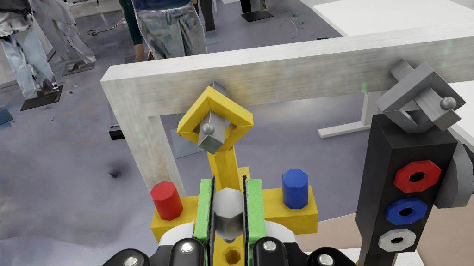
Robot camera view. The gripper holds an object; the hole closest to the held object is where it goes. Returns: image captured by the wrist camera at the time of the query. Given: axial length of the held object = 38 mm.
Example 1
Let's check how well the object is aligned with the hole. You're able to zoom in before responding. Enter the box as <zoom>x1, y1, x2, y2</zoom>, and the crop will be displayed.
<zoom>170, 166, 270, 266</zoom>
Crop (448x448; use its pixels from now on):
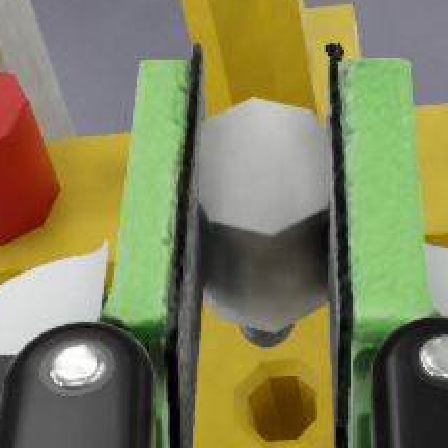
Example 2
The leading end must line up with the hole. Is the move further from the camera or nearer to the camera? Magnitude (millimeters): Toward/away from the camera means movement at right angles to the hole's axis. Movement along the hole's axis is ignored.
further, 0.4 mm
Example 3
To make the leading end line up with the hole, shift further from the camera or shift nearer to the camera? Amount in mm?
further, 0.4 mm
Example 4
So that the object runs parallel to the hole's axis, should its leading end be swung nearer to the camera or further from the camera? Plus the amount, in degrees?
nearer, 8°
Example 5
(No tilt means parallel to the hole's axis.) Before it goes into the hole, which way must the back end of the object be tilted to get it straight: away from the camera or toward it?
The back end must be tilted 8° away from the camera.
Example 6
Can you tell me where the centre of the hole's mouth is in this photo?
[280, 401]
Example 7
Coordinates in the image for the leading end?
[266, 334]
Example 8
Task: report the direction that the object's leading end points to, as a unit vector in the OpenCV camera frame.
[0.00, 0.71, 0.70]
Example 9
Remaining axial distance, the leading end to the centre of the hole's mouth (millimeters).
15.5 mm
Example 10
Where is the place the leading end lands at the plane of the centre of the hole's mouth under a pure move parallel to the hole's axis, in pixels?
[283, 403]
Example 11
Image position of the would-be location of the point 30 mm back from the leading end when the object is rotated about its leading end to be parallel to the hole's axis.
[227, 178]
